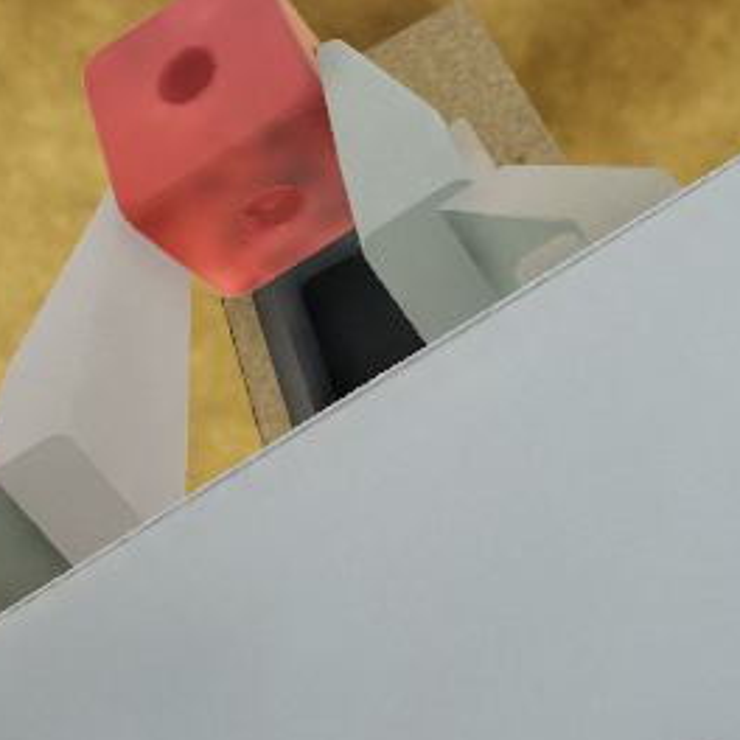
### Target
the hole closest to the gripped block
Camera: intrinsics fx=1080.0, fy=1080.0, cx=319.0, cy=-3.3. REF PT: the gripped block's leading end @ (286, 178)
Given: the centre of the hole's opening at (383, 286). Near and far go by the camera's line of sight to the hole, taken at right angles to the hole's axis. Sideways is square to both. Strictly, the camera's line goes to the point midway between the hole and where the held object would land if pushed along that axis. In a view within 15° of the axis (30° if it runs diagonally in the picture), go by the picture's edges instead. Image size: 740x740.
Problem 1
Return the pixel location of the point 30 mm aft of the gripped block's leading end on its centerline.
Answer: (195, 84)

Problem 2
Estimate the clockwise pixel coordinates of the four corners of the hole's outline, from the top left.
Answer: (262, 251), (436, 154), (524, 328), (322, 436)

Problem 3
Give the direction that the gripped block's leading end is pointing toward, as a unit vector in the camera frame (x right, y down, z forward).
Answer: [0.42, 0.57, 0.70]

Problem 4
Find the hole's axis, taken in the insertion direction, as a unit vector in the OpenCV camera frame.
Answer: [0.40, 0.58, 0.71]

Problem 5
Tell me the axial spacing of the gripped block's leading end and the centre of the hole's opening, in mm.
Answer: 22.9 mm

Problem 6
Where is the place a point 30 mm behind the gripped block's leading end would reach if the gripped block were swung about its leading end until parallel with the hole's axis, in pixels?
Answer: (200, 82)

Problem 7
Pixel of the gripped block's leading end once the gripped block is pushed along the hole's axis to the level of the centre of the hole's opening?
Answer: (340, 237)

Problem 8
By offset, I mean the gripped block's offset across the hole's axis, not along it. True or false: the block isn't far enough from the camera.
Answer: False

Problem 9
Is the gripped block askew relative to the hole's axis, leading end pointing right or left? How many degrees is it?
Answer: Right, 1°

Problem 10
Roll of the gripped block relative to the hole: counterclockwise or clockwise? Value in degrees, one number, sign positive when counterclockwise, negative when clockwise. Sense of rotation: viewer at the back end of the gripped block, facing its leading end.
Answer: 3

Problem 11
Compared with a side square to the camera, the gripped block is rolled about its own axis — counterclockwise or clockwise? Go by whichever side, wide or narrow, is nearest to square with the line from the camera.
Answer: Clockwise

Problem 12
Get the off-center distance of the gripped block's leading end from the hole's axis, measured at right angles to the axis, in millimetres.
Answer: 13.4 mm
